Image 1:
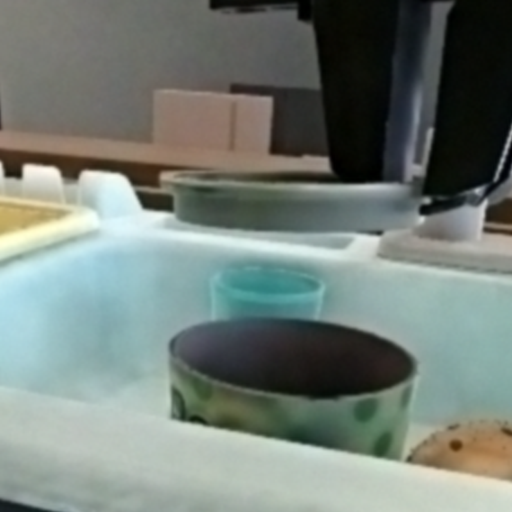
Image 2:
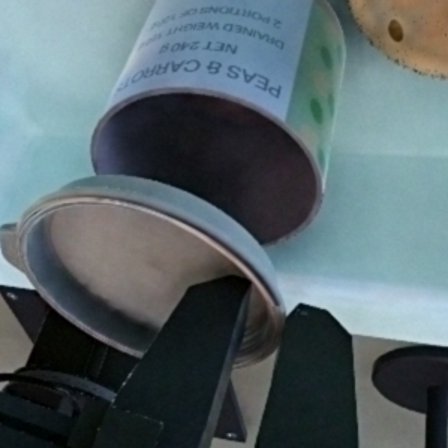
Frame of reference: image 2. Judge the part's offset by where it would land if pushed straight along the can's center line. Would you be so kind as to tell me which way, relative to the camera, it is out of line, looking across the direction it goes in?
Toward the camera
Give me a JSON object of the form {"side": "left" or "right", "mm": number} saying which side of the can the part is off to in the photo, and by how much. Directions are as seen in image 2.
{"side": "left", "mm": 5}
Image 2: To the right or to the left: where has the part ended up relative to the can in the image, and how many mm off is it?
To the left, 5 mm
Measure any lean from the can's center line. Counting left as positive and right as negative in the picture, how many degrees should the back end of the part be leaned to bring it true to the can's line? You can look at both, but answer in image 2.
-4°
